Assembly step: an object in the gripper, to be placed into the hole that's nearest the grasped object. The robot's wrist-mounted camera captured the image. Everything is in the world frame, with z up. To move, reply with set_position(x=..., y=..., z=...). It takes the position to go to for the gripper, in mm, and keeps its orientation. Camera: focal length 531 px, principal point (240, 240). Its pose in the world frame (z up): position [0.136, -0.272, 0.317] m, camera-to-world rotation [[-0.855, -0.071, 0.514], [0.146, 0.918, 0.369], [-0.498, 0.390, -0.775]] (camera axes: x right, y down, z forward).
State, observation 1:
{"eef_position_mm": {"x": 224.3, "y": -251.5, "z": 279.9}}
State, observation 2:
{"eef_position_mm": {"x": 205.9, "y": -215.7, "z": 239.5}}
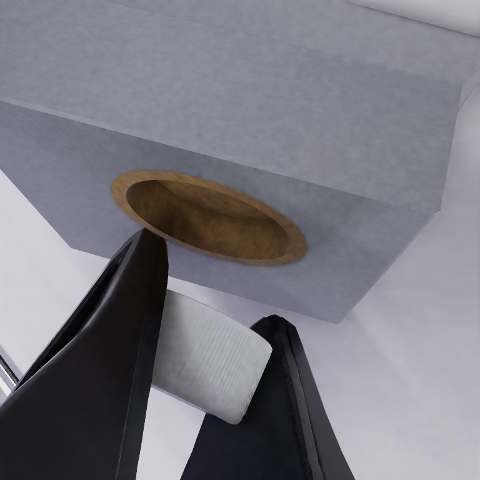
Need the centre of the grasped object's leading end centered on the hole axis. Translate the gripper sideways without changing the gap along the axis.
set_position(x=204.9, y=-223.1, z=246.0)
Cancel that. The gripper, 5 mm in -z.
set_position(x=205.9, y=-215.7, z=234.5)
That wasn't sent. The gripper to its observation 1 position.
set_position(x=224.3, y=-251.5, z=279.9)
